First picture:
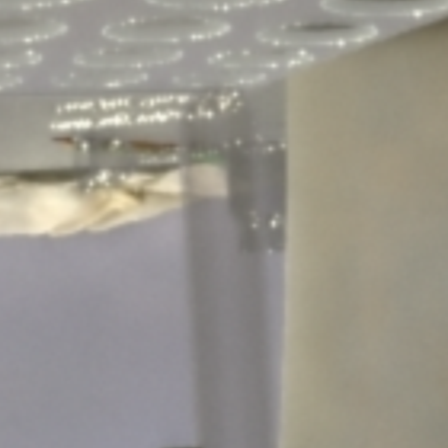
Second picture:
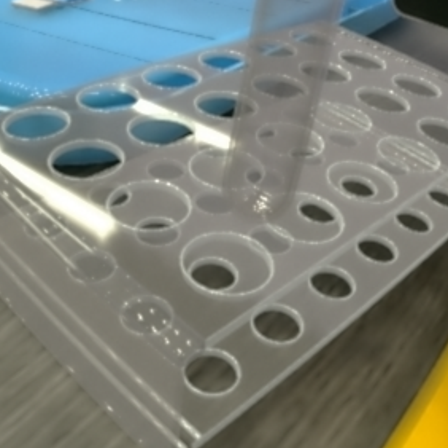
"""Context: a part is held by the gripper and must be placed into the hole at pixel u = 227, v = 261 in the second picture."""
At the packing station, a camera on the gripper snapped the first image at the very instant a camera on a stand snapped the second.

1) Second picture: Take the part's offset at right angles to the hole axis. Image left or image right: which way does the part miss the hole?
Image right
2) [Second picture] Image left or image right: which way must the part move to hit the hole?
Image left
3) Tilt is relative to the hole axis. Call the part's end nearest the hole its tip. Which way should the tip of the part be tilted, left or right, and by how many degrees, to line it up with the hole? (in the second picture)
Right, 3 degrees
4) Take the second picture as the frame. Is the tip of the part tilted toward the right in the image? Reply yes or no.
no
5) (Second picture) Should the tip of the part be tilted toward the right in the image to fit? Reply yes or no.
yes
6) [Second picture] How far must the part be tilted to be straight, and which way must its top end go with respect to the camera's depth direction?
5 degrees, top end toward the camera
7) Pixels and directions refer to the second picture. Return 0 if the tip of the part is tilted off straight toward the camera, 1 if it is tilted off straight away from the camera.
0
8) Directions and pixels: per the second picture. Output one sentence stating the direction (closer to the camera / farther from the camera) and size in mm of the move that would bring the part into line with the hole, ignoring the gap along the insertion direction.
Move it 9 mm closer to the camera.
